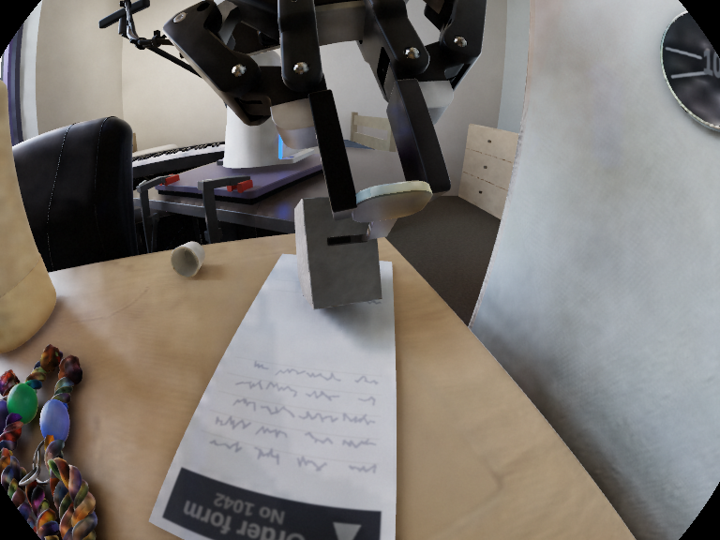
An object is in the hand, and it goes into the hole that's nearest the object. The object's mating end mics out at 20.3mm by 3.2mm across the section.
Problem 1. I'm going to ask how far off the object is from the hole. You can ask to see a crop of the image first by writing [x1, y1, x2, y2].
[310, 140, 520, 350]
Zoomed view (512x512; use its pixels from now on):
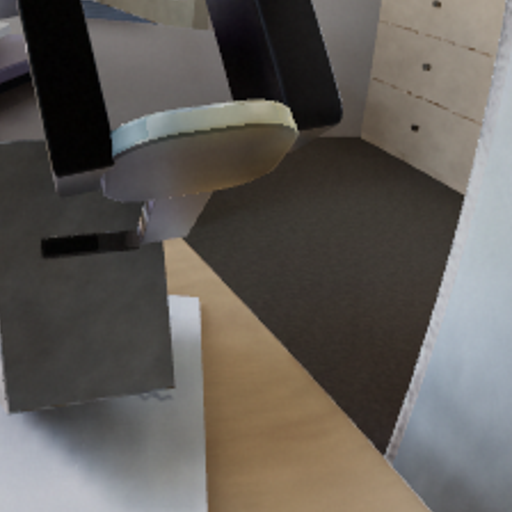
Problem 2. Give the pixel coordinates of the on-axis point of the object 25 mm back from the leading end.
(177, 192)
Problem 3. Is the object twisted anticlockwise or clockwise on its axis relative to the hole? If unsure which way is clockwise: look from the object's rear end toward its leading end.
Anticlockwise
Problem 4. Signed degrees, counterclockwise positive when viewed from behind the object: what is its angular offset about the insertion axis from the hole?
+3
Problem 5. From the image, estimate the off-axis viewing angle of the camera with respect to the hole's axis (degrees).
15
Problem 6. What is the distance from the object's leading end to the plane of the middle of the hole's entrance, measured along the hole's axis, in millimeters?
27.1
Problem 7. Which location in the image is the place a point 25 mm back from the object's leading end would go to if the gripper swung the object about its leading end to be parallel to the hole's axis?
(224, 227)
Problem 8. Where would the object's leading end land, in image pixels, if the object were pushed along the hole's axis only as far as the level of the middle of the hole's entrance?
(116, 235)
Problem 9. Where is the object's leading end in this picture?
(162, 232)
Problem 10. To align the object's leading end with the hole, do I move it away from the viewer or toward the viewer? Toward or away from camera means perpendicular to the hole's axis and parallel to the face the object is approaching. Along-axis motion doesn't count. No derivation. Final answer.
Toward
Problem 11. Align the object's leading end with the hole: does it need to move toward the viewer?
Yes
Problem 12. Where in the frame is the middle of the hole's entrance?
(91, 243)
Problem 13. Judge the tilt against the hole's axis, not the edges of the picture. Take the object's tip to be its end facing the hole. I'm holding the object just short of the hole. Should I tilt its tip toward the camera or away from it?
Toward the camera.
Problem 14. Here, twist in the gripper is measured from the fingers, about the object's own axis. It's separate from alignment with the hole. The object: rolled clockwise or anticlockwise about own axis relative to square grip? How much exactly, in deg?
3° clockwise
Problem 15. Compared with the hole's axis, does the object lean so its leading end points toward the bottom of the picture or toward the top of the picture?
Down
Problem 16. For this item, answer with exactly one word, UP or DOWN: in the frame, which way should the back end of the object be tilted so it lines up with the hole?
DOWN
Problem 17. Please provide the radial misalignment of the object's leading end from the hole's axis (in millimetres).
5.9
